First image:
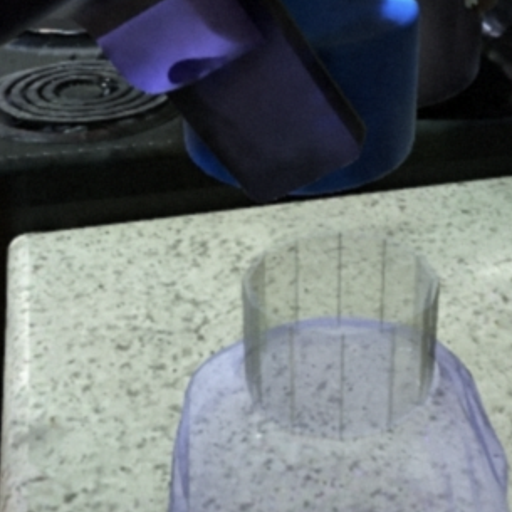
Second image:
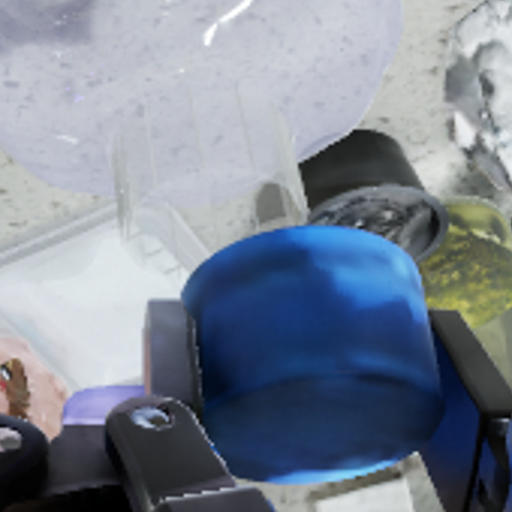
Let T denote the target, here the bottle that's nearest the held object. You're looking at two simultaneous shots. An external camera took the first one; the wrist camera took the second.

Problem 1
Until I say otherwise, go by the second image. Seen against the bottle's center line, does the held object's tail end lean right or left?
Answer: Left
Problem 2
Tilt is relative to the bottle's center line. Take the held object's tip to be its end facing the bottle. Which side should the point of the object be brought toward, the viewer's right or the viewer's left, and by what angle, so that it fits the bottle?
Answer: The viewer's left, 4°
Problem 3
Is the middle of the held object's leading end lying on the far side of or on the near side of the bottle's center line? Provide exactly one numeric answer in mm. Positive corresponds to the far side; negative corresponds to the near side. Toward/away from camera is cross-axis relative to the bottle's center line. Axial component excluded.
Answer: -7
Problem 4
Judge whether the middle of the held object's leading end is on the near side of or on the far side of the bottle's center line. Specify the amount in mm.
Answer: Near side, 7 mm
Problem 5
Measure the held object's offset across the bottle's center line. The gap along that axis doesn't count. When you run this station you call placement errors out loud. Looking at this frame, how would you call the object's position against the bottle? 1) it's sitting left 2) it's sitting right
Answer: 2
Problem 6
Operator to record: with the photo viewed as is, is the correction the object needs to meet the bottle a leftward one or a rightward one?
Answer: Leftward
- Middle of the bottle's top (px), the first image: (341, 278)
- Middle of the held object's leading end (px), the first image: (300, 140)
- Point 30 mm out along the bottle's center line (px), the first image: (343, 127)
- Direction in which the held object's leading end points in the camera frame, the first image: [-0.03, 0.87, 0.50]
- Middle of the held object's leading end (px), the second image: (299, 294)
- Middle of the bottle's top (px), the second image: (214, 229)
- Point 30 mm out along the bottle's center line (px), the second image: (237, 367)
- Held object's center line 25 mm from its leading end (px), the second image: (314, 427)
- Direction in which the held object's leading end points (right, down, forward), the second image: [0.01, -0.85, 0.53]
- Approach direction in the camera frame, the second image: [-0.07, -0.84, 0.54]
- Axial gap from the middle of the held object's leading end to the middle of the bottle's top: 22 mm
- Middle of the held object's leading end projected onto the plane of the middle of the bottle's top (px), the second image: (277, 193)
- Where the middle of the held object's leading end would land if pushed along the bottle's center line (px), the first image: (300, 244)
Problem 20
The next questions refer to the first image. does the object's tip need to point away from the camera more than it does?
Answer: no
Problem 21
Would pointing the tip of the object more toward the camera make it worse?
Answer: No
